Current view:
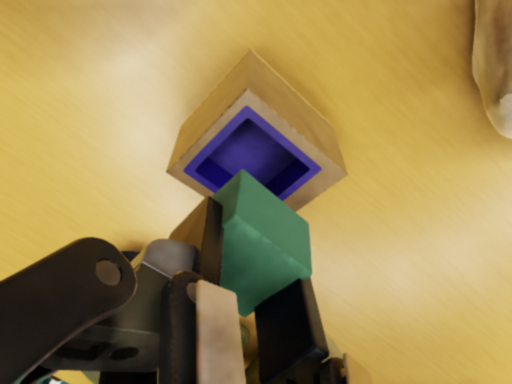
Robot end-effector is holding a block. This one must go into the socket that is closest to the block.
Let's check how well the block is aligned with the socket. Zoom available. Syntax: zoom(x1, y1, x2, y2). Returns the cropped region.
zoom(120, 50, 420, 350)
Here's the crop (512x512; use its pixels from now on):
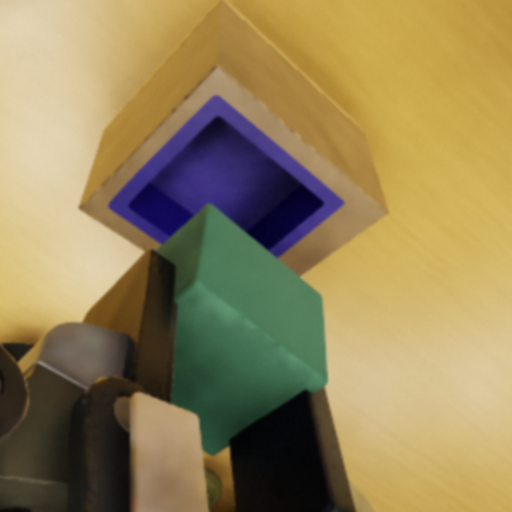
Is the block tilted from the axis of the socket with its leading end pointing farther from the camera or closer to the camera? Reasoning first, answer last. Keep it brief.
If it were straight, the block would be seen about 46° from end-on
It's seen about 40° from end-on
Its rear end leans 46 - 40 = 6° closer to the camera, so its leading end points farther from the camera
So: farther
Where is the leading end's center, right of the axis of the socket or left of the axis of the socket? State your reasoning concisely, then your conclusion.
Leading end at [217, 292], socket at [226, 205]
Gap along the axis ≈ 27.8 mm
Pushed straight in, it lands at [219, 215]
Its miss has a component of 6.0 px left
Scale that way ≈ 3.92 px/mm
Offset = 6.0 / 3.92 = 1.5 mm
So: left
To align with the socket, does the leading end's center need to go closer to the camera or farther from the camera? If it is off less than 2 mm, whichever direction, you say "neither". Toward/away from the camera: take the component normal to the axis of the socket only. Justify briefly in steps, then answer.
Leading end at [217, 292], socket at [226, 205]
Gap along the axis ≈ 27.8 mm
Pushed straight in, it lands at [219, 215]
Its miss has a component of 9.8 px farther from the camera
Scale that way ≈ 3.11 px/mm
Offset = 9.8 / 3.11 = 3.2 mm
So: closer
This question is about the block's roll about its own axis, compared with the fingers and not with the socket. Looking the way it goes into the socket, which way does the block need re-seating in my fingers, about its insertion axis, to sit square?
Counterclockwise
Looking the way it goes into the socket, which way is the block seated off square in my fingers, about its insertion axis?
Clockwise
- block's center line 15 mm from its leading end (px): [213, 341]
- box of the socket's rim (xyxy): [124, 114, 328, 279]
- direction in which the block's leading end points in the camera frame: [0.03, -0.58, 0.81]
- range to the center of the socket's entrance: 15.3 cm
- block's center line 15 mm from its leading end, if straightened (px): [215, 345]
